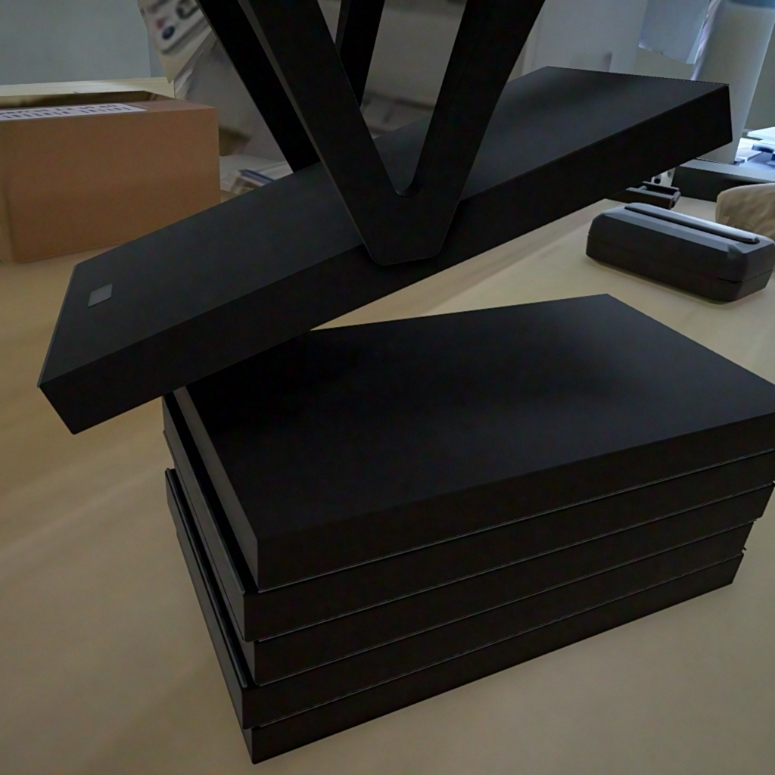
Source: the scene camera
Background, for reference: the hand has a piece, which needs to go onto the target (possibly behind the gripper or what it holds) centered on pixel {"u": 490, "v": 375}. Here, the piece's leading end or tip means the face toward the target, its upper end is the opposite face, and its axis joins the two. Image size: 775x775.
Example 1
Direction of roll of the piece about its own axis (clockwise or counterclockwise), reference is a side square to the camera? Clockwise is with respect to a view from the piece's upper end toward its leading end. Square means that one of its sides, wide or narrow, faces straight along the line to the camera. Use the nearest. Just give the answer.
counterclockwise

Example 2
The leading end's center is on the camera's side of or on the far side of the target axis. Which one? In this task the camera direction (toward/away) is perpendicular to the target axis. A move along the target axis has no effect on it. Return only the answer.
far side

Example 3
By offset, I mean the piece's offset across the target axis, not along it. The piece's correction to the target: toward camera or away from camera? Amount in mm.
Toward camera, 8.6 mm.

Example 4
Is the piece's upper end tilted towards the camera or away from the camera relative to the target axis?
towards

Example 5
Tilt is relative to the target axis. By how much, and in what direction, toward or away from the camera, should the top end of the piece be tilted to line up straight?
6° away from the camera

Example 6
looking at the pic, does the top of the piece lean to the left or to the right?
left

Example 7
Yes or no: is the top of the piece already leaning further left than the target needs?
yes

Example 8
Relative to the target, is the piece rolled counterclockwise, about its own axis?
no

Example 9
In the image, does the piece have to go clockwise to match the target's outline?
No.

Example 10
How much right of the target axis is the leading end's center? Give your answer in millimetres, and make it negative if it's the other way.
-38.8
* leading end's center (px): (367, 233)
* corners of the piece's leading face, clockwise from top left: (98, 301), (553, 106), (734, 142), (72, 437)
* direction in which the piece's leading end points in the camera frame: [0.32, 0.80, 0.51]
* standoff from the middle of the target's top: 35.0 mm
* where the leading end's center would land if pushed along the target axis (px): (360, 347)
